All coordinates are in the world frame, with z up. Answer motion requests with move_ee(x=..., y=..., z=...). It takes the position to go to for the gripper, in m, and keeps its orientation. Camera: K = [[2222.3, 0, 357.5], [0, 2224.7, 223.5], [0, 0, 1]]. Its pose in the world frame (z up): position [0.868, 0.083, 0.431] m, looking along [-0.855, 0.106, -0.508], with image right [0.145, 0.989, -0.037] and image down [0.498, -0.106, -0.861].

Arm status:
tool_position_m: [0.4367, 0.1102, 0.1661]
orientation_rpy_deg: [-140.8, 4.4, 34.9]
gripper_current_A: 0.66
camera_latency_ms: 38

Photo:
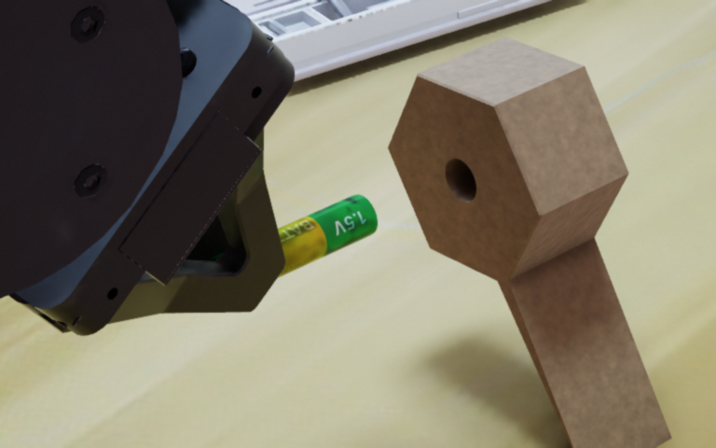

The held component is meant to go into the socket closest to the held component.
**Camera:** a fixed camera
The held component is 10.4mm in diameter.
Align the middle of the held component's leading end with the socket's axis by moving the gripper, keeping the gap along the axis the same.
move_ee(x=0.4366, y=0.1101, z=0.1632)
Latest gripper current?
0.66 A
